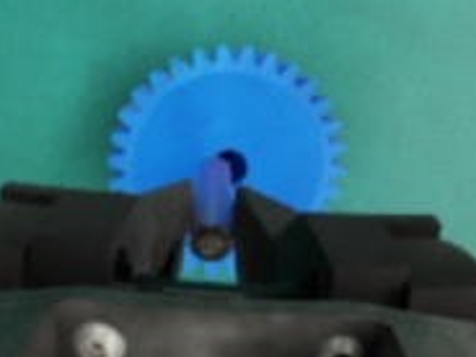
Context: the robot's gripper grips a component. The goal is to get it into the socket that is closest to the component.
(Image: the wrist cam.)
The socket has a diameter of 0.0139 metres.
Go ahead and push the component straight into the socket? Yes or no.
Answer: No. Tilt the component's rear end 4 deg right and 9 deg up in the image, pivoting on its leading end. Move the component 6.5 mm right and 2.2 mm down in the image. Then guide it straight in.
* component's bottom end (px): (214, 171)
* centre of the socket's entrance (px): (228, 168)
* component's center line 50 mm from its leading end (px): (210, 238)
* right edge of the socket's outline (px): (246, 167)
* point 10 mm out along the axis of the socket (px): (230, 173)
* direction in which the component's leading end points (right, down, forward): [0.00, -0.23, 0.97]
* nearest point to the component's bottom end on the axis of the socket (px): (231, 176)
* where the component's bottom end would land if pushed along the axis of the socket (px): (212, 162)
